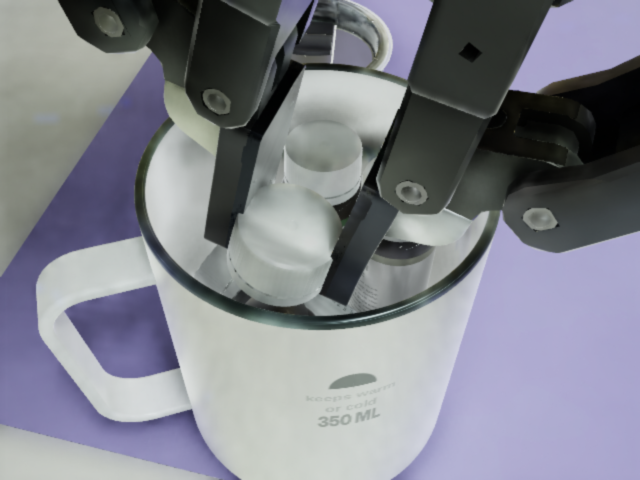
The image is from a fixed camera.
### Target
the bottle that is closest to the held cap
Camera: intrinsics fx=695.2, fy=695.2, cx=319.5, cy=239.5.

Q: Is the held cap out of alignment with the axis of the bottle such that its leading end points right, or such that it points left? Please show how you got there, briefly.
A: Leading end at [278, 261]
10 mm back along its center line: [287, 234]
If it were straight, that would be at [276, 230]
The difference has a component of 11.0 px right
At about 5.09 px/mm, that's 11.0 / 5.09 = 2.2 mm
Its top leans asin(2.2 / 10) = 13° that way, so its leading end points left
So: Left
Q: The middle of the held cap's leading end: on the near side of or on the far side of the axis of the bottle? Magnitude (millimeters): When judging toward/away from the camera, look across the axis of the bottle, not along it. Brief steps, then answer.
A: Leading end at [278, 261], bottle at [273, 318]
Gap along the axis ≈ 21.3 mm
Pushed straight on, it lands at [281, 318]
Its miss has a component of 1.4 px to the near side
Scale that way ≈ 3.62 px/mm
Offset = 1.4 / 3.62 = 0.4 mm
So: Near side, 0.4 mm
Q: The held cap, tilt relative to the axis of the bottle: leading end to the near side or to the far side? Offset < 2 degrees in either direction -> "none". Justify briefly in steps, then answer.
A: Leading end at [278, 261]
10 mm back along its center line: [287, 234]
If it were straight, that would be at [276, 230]
The difference has a component of 3.7 px to the near side
At about 3.86 px/mm, that's 3.7 / 3.86 = 1.0 mm
Its top leans asin(1.0 / 10) = 6° that way, so its leading end points to the far side
So: Far side
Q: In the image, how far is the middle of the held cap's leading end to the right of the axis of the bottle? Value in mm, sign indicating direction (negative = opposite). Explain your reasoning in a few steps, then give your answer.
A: Leading end at [278, 261], bottle at [273, 318]
Gap along the axis ≈ 21.3 mm
Pushed straight on, it lands at [281, 318]
Its miss has a component of 7.7 px right
Scale that way ≈ 4.33 px/mm
Offset = 7.7 / 4.33 = 1.8 mm
So: +1.8
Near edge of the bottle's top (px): [275, 348]
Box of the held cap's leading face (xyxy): [226, 220, 328, 307]
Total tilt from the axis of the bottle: 14 degrees
